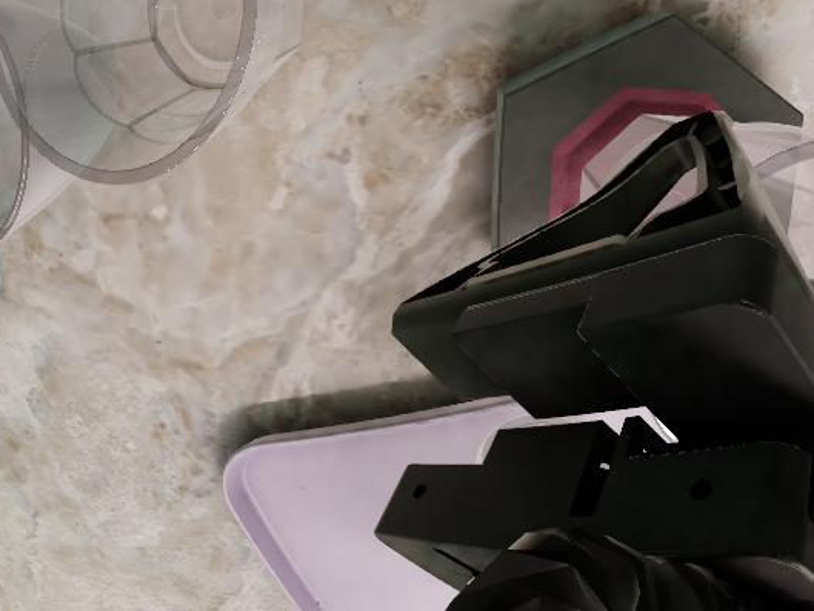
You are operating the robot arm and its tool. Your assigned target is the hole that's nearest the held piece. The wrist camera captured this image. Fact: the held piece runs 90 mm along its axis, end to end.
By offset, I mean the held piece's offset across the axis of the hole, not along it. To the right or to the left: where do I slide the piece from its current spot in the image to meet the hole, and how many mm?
To the left, 2.1 mm

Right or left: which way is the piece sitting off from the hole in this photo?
right

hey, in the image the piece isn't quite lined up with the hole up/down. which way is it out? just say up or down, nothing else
down

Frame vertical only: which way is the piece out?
Toward the bottom

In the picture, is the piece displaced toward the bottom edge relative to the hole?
Yes

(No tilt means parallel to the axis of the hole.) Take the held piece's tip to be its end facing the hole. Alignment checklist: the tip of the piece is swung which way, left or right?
left

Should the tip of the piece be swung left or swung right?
It should be swung right.

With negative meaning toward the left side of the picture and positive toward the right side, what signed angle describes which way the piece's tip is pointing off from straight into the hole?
-4°

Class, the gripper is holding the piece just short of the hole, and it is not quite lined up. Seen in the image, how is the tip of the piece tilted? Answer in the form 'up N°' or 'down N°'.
up 2°

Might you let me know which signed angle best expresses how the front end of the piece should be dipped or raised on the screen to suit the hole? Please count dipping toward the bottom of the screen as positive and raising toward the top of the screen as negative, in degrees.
+2°
